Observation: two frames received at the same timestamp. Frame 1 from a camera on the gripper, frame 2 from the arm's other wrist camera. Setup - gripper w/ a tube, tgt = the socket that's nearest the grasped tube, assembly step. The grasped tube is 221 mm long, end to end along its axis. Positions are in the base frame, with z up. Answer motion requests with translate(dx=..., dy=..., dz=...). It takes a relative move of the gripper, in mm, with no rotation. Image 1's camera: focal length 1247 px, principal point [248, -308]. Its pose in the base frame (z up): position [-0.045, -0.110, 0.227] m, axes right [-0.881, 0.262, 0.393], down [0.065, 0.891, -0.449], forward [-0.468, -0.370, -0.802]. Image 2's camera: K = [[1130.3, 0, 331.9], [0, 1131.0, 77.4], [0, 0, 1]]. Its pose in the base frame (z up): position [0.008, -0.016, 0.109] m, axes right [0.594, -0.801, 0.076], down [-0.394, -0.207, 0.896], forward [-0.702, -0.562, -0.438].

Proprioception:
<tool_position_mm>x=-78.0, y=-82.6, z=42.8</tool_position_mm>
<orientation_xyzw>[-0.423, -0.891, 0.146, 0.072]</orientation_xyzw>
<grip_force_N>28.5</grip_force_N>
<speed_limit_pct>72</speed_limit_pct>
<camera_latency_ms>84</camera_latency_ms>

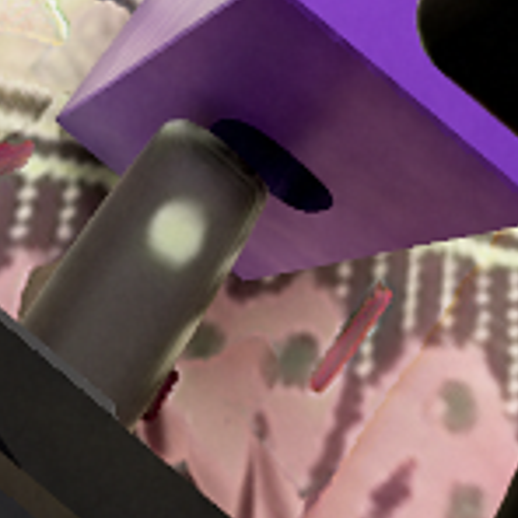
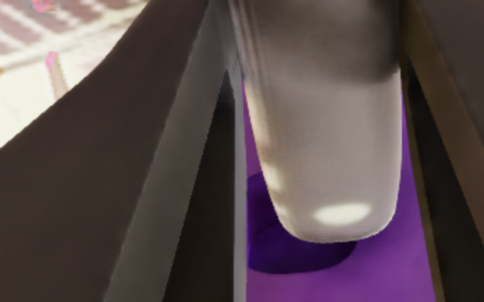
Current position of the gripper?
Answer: x=-78.0, y=-82.6, z=42.8
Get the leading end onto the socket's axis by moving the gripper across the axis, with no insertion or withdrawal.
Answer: translate(dx=-4.3, dy=5.3, dz=1.8)
